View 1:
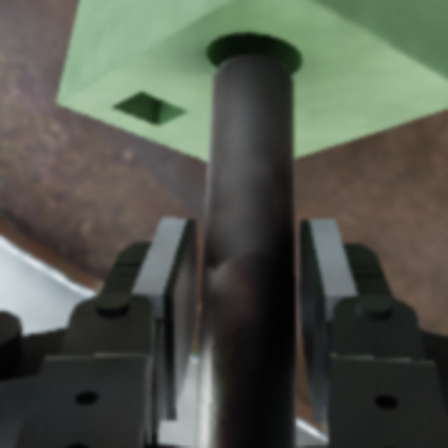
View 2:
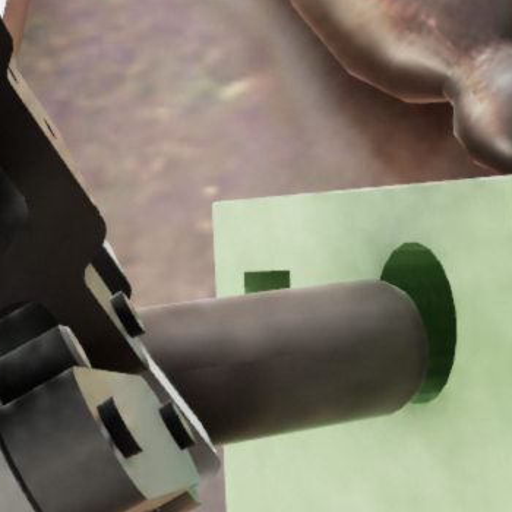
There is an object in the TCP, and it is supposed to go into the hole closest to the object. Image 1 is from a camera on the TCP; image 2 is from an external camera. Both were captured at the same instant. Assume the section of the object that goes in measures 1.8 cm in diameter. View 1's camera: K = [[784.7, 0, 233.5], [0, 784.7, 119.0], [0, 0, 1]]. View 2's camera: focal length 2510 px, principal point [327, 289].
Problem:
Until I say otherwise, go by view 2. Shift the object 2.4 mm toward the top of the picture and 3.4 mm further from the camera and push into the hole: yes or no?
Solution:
No. That move goes the wrong way. Swing the object's rear end 4° toward the top of the picture and 2° further from the camera, pivoting on its leading end. Shift the object 2.4 mm toward the top of the picture and 3.4 mm nearer to the camera. Then push it straight in.
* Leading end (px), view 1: [253, 70]
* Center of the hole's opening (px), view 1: [254, 57]
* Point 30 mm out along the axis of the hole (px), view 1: [239, 188]
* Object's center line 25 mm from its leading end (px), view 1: [250, 178]
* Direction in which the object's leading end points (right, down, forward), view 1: [0.03, -0.92, 0.40]
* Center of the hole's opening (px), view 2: [414, 323]
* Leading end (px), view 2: [396, 343]
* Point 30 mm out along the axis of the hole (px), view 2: [203, 336]
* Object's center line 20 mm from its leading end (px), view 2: [262, 364]
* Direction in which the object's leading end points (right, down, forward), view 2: [0.86, -0.12, 0.50]
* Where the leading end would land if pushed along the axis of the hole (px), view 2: [403, 343]
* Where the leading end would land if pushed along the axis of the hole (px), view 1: [253, 66]
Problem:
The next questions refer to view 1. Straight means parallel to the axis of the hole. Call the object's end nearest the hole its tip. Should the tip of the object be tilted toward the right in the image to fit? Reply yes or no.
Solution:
yes
